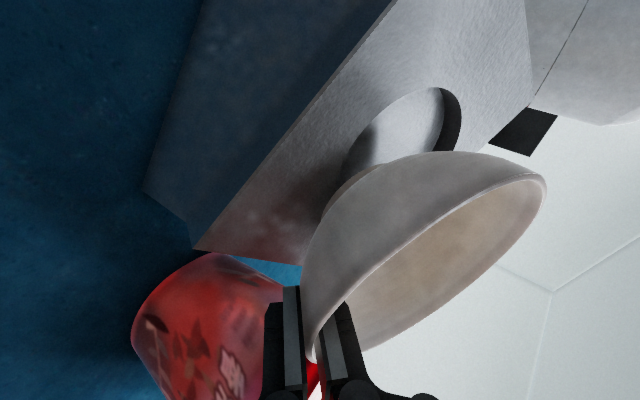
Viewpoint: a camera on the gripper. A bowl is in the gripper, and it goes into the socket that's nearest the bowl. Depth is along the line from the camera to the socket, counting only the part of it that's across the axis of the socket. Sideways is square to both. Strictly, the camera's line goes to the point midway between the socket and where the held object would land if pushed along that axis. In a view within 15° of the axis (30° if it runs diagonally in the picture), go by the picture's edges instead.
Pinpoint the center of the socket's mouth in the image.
(400, 163)
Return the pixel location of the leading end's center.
(364, 205)
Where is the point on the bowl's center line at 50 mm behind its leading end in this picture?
(426, 281)
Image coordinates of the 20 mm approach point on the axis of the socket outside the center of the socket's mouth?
(426, 187)
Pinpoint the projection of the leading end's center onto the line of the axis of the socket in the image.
(404, 167)
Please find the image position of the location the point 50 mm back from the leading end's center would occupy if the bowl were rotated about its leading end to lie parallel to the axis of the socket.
(426, 281)
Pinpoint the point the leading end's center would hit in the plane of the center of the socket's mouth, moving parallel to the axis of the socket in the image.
(361, 201)
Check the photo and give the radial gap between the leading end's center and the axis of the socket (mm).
29.0 mm
